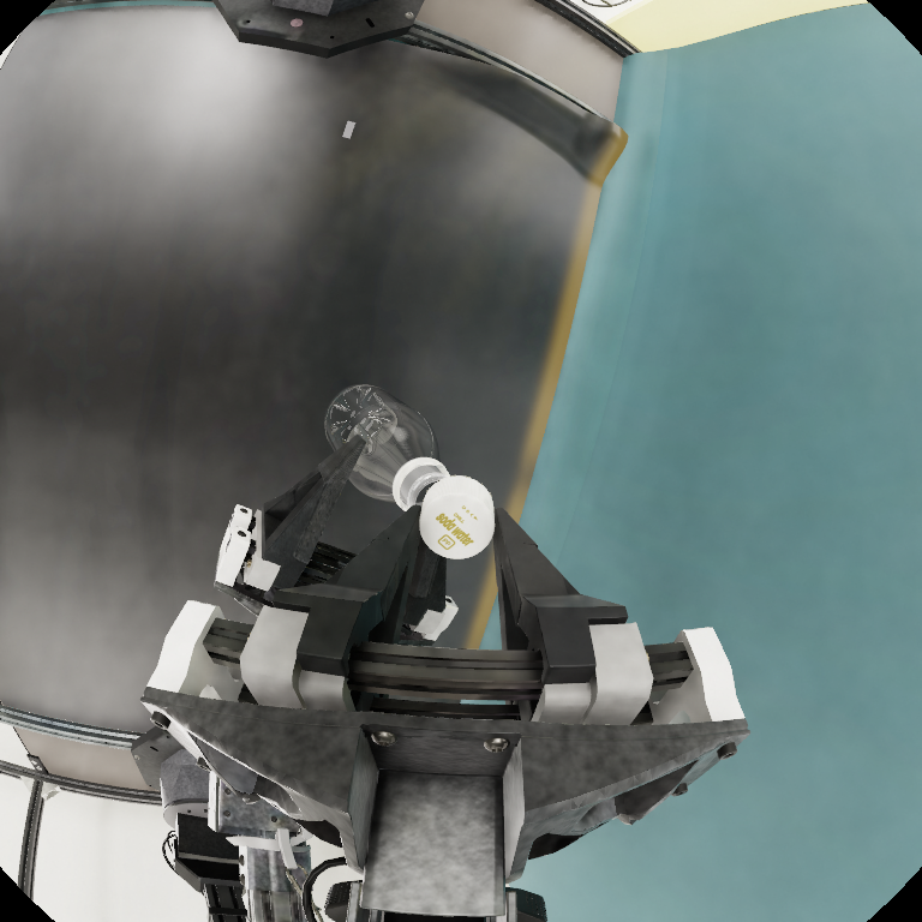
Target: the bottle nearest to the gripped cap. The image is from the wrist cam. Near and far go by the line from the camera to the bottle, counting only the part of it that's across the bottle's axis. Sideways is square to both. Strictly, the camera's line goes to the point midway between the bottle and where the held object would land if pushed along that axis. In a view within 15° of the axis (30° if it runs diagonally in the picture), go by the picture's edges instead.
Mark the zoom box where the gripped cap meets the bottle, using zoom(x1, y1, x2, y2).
zoom(370, 410, 550, 590)
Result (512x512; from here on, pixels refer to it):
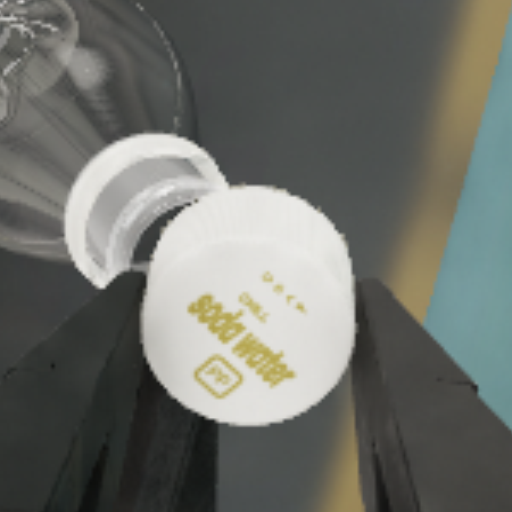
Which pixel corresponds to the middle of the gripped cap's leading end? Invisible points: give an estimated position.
[251, 279]
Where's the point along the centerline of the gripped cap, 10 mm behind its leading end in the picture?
[249, 309]
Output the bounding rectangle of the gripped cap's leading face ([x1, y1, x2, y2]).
[149, 184, 352, 367]
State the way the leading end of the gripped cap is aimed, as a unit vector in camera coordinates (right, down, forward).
[0.02, -0.33, 0.94]
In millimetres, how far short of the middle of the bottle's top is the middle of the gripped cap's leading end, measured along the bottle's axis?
24.8 mm
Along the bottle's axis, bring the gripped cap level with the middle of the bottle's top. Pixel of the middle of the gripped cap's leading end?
[190, 219]
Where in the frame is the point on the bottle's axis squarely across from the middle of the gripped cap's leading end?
[250, 325]
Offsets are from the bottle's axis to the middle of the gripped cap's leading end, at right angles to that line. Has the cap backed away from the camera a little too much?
No
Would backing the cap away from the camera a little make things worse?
No
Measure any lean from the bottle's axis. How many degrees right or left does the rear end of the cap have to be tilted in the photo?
20° right.
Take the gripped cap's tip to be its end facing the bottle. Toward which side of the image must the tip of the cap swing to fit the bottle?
Left
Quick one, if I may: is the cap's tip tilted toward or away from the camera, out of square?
Away
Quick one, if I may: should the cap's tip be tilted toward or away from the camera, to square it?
Toward
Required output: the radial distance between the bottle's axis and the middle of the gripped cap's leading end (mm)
7.8
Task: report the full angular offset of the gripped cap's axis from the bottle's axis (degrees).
26
